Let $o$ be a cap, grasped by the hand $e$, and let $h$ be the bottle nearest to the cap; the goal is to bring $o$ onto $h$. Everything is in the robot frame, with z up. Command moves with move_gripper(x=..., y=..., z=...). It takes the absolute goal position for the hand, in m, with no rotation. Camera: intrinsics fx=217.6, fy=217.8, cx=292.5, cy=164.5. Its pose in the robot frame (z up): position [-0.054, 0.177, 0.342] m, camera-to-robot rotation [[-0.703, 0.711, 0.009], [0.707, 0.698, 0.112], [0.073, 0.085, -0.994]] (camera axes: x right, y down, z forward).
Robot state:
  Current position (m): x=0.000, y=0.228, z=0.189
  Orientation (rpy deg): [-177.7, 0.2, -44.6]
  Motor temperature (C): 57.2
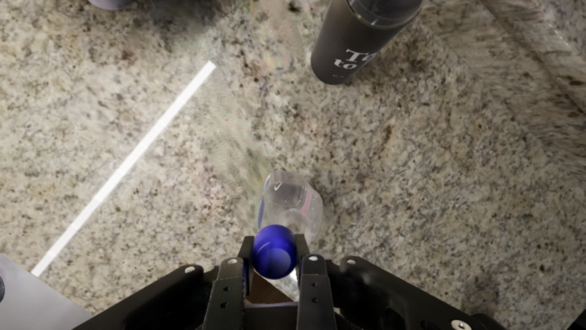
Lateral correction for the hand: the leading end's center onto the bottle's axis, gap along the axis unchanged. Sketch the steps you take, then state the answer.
Now at x=0.000, y=0.228, z=0.189
Move by x=-0.011, y=0.012, z=0.000
x: 0.000 - 0.011 = -0.011
y: 0.228 + 0.012 = 0.240
z: 0.189 + 0.000 = 0.189
Answer: move_gripper(x=-0.011, y=0.240, z=0.189)
